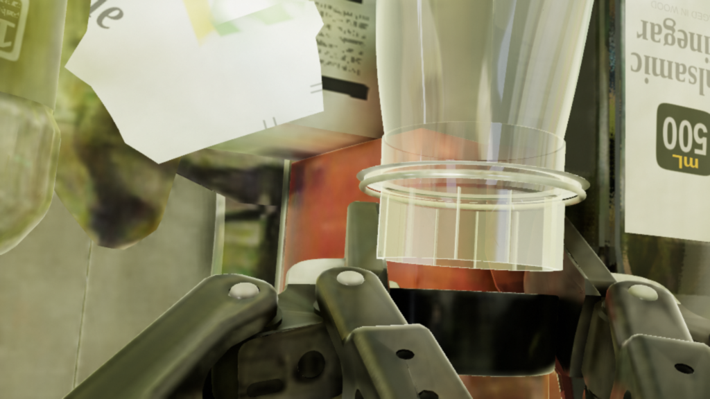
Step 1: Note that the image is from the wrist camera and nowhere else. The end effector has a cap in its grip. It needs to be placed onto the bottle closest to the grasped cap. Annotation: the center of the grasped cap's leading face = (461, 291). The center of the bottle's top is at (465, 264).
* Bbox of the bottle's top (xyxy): [375, 256, 559, 271]
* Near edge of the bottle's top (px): (466, 259)
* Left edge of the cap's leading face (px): (369, 286)
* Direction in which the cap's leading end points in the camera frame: [0.05, -0.99, 0.13]
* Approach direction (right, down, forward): [0.07, -0.99, 0.13]

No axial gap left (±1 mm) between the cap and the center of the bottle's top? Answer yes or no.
No
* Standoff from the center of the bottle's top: 4.9 mm
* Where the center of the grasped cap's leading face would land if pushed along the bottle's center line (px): (463, 268)

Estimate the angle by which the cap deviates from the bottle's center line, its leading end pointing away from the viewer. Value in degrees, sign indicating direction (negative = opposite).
0.1

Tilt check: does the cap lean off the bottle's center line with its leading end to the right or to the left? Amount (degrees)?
Left, 1.3°

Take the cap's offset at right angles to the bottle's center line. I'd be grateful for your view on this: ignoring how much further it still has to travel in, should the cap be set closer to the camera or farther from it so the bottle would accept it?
closer

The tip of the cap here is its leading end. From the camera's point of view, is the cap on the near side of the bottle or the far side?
The far side.
